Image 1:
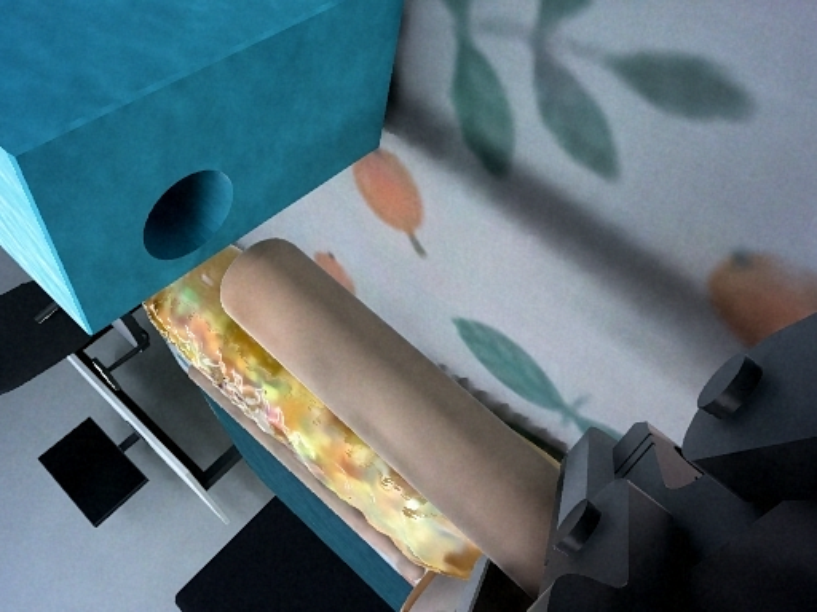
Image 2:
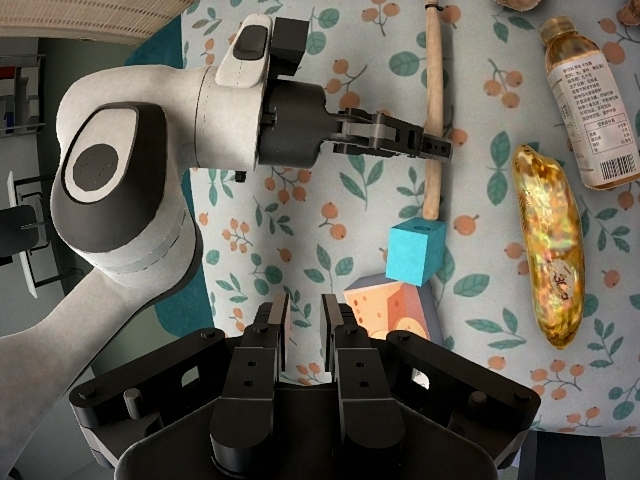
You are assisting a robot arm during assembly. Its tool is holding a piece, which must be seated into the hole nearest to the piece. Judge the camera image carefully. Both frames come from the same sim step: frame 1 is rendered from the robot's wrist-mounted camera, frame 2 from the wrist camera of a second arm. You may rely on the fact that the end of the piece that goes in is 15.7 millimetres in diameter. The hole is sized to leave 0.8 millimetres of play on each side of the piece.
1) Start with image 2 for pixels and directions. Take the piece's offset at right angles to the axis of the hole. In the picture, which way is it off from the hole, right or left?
right
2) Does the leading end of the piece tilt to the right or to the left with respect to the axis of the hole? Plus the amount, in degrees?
1.3° right
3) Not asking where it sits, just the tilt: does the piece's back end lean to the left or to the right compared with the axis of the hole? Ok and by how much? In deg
1.3° left
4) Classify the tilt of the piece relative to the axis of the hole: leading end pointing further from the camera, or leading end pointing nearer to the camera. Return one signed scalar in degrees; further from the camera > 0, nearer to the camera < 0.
0.5
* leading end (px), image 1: x=245, y=264
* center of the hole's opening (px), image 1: x=190, y=216
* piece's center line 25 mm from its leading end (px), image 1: x=351, y=359
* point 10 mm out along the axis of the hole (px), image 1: x=232, y=253
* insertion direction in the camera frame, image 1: [-0.74, -0.61, 0.27]
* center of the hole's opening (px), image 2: x=422, y=228
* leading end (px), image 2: x=430, y=220
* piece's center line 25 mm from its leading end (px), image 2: x=432, y=195
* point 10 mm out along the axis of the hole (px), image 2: x=423, y=218
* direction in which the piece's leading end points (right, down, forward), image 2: [0.00, 0.96, 0.29]
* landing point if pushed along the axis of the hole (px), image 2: x=429, y=228
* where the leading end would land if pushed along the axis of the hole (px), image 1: x=209, y=233
